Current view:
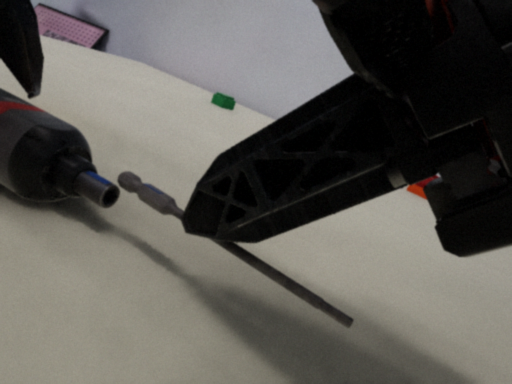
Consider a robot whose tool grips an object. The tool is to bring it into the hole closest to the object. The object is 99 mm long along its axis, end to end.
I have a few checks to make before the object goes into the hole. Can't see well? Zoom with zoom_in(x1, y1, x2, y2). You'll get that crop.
zoom_in(100, 130, 210, 240)
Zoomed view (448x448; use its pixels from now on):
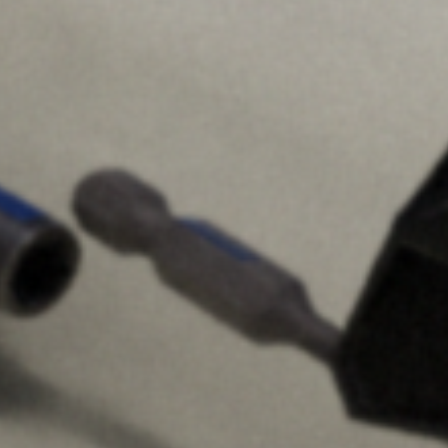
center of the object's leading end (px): (94, 194)
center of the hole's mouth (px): (42, 273)
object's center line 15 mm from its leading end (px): (199, 261)
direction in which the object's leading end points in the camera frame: [-0.80, -0.43, 0.41]
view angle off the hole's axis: 53 deg
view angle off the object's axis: 47 deg
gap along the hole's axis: 2 mm
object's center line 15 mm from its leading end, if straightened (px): (212, 259)
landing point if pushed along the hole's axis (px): (82, 187)
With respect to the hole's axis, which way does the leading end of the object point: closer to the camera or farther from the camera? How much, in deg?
5 deg farther
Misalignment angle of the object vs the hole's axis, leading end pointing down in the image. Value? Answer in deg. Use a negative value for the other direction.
-3
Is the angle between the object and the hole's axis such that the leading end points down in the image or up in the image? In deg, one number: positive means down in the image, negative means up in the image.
-3
